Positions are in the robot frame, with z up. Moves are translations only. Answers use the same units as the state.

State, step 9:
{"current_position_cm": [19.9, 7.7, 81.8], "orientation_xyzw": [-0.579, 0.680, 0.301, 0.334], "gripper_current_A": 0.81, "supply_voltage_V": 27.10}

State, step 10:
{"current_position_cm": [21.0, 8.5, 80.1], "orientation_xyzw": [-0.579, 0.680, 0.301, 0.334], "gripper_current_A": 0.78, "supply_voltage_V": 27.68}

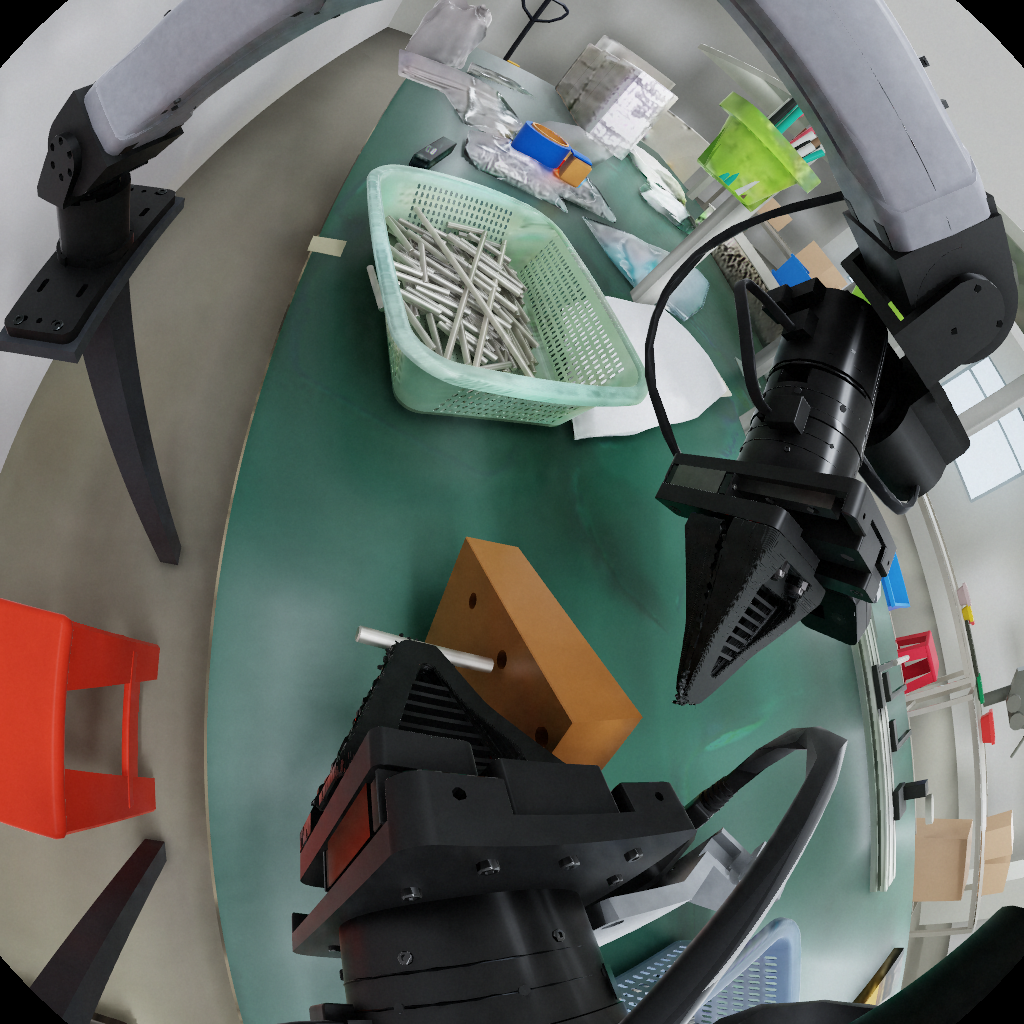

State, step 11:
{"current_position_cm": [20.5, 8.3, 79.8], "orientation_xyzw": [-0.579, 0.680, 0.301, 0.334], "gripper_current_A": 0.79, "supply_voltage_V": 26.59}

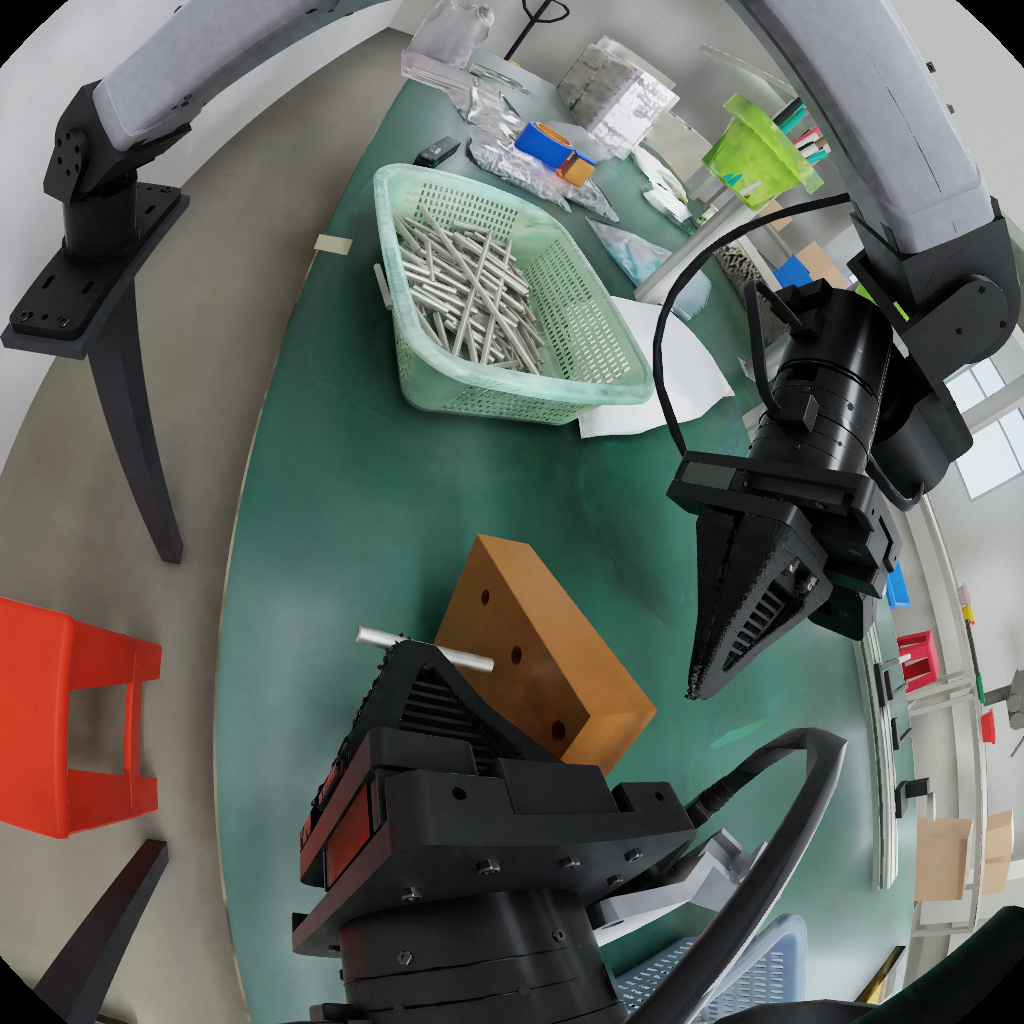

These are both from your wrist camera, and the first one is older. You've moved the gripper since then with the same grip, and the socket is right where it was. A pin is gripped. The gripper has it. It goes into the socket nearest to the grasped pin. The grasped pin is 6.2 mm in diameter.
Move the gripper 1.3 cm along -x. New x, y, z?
[19.2, 8.3, 79.8]
